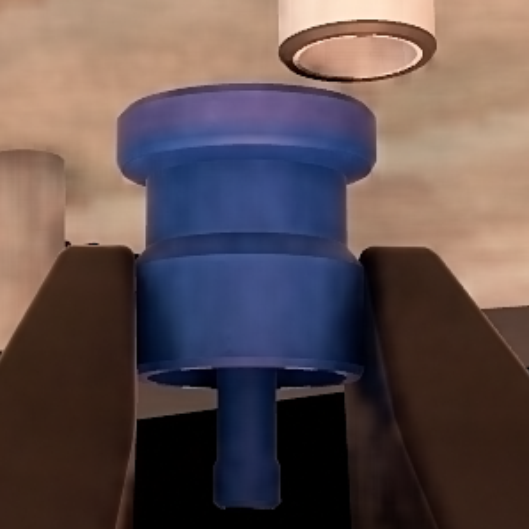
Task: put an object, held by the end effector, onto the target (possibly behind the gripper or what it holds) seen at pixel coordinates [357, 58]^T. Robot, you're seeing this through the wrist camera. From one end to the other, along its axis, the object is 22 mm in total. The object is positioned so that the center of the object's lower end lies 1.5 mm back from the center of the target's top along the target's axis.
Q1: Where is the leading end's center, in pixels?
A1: (245, 114)
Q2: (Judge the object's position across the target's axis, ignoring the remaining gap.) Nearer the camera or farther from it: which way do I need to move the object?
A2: Nearer the camera.
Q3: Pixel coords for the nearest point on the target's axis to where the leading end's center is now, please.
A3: (358, 85)
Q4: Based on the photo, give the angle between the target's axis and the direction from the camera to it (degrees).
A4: 70°
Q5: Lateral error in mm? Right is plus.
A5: -6.2 mm
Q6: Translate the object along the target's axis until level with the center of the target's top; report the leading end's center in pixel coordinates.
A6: (245, 88)
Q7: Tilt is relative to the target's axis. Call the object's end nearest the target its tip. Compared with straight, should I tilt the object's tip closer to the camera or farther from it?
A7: Farther from the camera.
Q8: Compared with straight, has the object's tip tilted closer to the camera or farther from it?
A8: Closer to the camera.
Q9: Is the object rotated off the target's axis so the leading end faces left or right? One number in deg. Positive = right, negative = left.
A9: 1
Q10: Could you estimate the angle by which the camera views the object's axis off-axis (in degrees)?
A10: 76°
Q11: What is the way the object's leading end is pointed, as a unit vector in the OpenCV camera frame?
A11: [0.01, -0.99, 0.14]
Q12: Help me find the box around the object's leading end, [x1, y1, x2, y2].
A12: [116, 81, 375, 143]
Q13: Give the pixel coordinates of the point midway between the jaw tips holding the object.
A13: (258, 279)
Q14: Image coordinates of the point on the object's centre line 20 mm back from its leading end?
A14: (246, 474)
